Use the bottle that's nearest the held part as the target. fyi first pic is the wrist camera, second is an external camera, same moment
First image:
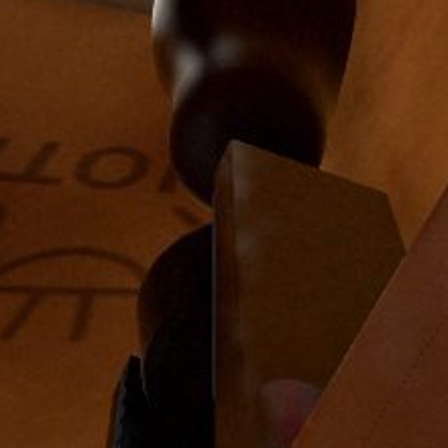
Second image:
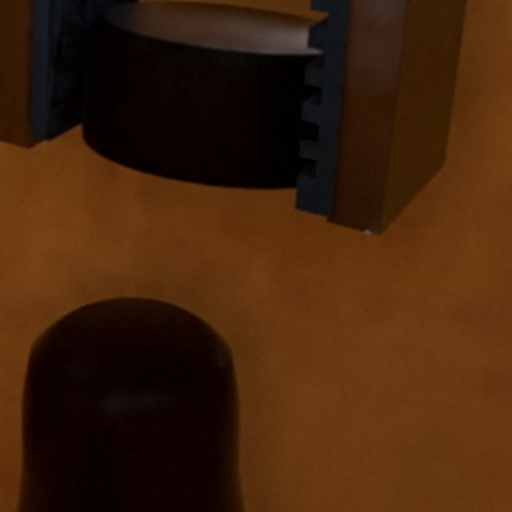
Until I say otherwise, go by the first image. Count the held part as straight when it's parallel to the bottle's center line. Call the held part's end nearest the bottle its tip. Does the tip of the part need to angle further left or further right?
Further right
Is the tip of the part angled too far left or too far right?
Too far left
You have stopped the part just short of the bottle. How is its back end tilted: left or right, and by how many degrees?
Right, 13°
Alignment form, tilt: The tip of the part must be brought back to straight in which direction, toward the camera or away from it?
The tip must be brought back 3° away from the camera.
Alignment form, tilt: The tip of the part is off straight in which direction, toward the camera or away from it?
The tip is off straight by 3° toward the camera.
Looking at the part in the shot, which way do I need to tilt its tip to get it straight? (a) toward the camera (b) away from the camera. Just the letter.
b
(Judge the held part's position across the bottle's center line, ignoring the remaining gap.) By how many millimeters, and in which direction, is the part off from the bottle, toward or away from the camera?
9.7 mm away from the camera
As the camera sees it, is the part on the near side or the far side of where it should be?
the far side
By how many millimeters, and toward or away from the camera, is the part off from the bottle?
9.7 mm away from the camera.
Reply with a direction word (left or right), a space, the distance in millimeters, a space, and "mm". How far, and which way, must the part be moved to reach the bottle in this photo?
left 2.9 mm
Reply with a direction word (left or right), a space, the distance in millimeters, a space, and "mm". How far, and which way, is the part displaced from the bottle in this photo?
right 2.9 mm
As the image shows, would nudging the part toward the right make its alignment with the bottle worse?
Yes
